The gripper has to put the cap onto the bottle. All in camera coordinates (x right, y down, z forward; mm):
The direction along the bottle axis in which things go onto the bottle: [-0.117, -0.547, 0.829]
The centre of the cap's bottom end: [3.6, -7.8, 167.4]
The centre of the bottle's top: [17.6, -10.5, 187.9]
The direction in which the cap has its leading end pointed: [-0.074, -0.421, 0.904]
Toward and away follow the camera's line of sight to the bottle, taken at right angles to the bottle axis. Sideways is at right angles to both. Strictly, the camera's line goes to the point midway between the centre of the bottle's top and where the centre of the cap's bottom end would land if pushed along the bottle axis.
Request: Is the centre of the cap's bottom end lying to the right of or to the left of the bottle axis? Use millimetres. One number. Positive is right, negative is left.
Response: -12.6
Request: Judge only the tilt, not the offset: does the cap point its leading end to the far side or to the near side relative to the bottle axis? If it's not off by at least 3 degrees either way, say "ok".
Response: Far side
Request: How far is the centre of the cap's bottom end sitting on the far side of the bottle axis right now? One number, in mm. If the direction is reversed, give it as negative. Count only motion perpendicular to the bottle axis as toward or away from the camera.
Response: -13.5
